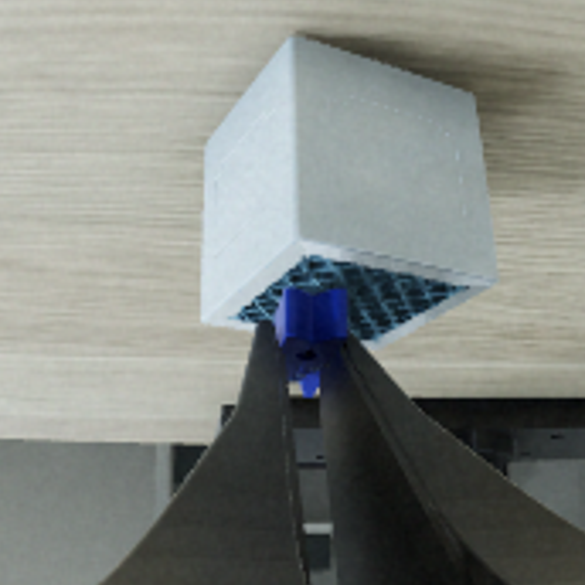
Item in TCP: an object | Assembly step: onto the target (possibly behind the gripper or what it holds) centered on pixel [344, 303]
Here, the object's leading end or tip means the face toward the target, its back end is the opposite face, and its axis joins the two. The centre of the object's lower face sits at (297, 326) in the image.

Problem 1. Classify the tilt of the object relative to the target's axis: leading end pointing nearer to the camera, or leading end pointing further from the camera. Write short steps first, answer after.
Leading end at (297, 326)
10 mm back along its center line: (297, 383)
If it were straight, that would be at (298, 382)
The difference has a component of 1.3 px further from the camera
At about 1.7 px/mm, that's 1.3 / 1.7 = 0.8 mm
Its back end leans asin(0.8 / 10) = 5° that way, so its leading end points nearer to the camera
Answer: Nearer
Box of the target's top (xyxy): [197, 236, 504, 350]
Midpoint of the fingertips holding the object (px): (295, 335)
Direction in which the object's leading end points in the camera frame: [0.00, -0.96, 0.27]
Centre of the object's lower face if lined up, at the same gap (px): (345, 326)
